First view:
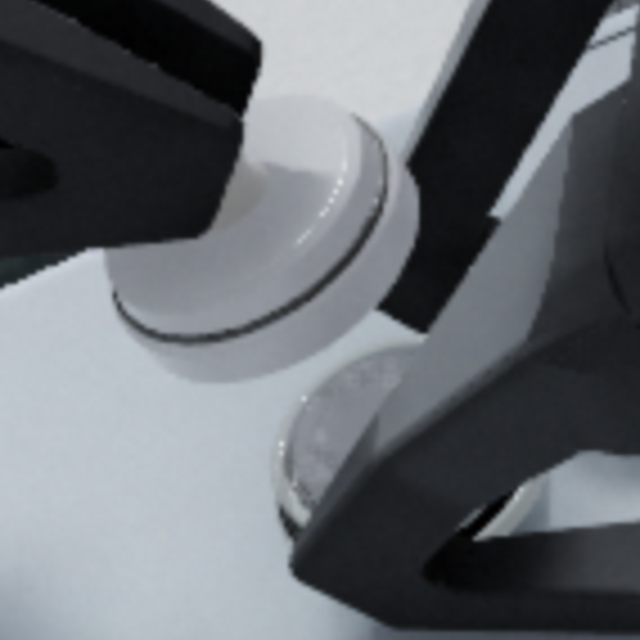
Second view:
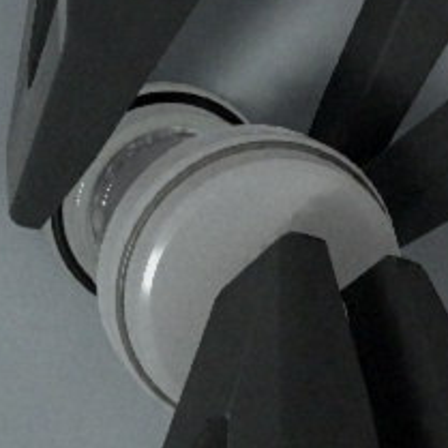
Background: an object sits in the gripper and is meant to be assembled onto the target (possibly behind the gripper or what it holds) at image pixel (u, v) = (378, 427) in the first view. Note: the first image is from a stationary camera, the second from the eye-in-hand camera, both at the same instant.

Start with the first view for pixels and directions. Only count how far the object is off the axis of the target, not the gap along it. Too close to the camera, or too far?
Too far.
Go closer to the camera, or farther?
Closer.
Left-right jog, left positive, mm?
1.7 mm
